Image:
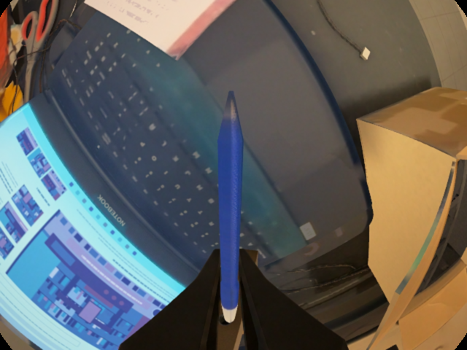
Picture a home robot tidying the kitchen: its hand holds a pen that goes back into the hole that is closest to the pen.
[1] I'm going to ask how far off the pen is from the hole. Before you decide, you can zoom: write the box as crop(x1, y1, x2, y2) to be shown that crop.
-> crop(180, 250, 280, 350)
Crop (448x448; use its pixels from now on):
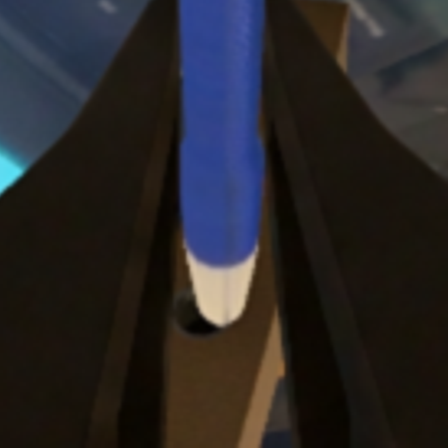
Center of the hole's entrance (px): (201, 312)
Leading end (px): (221, 319)
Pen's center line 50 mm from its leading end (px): (221, 191)
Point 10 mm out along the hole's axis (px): (196, 291)
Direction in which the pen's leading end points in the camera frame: [-0.01, 0.92, 0.40]
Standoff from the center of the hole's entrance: 0.3 mm
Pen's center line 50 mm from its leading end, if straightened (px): (199, 191)
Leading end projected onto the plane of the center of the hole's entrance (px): (221, 320)
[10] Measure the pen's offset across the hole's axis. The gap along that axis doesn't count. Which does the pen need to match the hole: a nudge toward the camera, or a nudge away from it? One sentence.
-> It needs a nudge away from the camera.
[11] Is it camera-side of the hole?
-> Yes.
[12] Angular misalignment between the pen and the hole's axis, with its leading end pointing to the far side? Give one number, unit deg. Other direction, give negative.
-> 1
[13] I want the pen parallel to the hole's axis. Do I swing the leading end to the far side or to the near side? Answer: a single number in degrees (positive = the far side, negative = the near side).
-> -1
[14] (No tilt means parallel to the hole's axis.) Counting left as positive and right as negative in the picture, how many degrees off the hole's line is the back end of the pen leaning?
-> -4°
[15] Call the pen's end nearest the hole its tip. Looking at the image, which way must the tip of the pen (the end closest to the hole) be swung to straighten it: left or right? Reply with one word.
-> right
